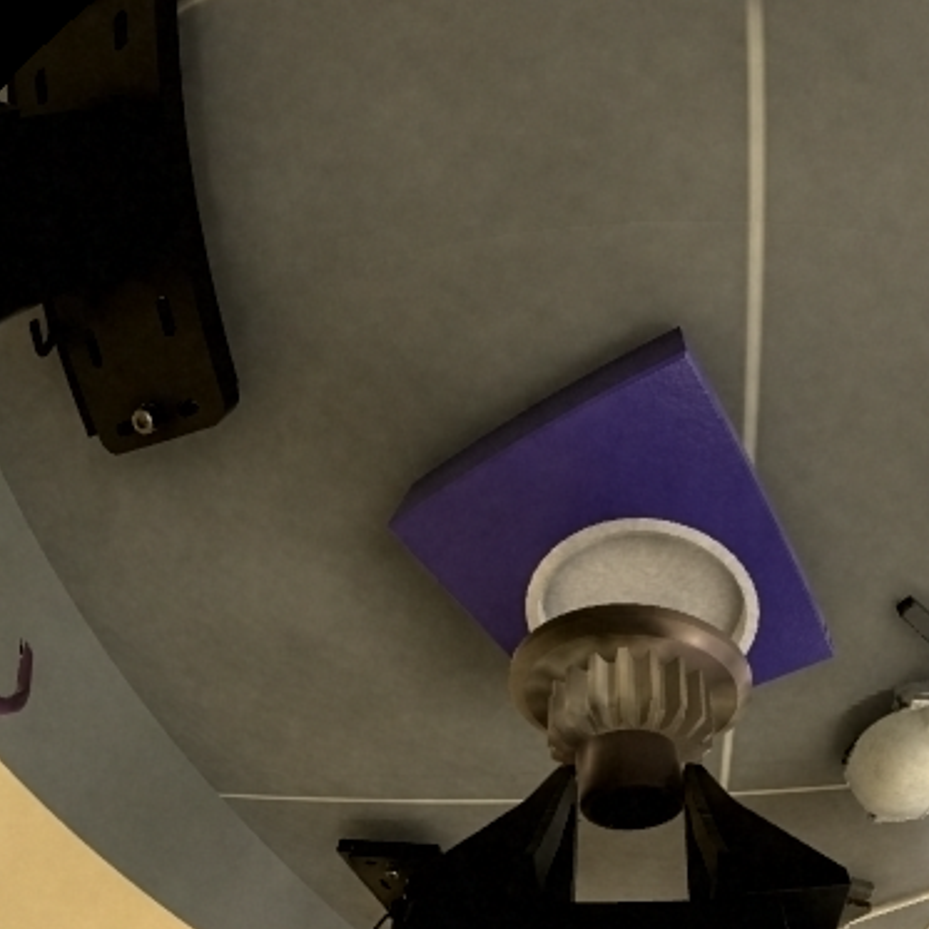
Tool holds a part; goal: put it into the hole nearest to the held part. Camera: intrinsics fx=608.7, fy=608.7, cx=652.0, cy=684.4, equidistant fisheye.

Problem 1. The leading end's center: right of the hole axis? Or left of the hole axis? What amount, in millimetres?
4 mm left
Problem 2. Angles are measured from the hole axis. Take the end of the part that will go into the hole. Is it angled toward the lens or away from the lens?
Toward the lens
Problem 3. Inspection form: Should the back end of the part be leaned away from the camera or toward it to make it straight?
The back end should be leaned 8° toward the camera.
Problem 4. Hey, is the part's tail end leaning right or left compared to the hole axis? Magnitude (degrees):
0°
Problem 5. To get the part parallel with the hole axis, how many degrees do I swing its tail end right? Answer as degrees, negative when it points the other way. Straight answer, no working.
0
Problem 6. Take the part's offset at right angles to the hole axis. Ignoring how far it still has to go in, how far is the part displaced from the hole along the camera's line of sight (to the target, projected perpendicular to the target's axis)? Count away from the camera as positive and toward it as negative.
-7 mm
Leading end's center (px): (631, 682)
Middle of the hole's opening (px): (643, 621)
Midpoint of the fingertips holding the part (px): (630, 779)
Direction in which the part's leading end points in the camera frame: [-0.01, -0.81, 0.58]
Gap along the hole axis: 40 mm
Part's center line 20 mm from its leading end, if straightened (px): (631, 729)
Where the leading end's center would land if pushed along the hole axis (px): (631, 606)
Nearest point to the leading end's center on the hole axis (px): (644, 697)
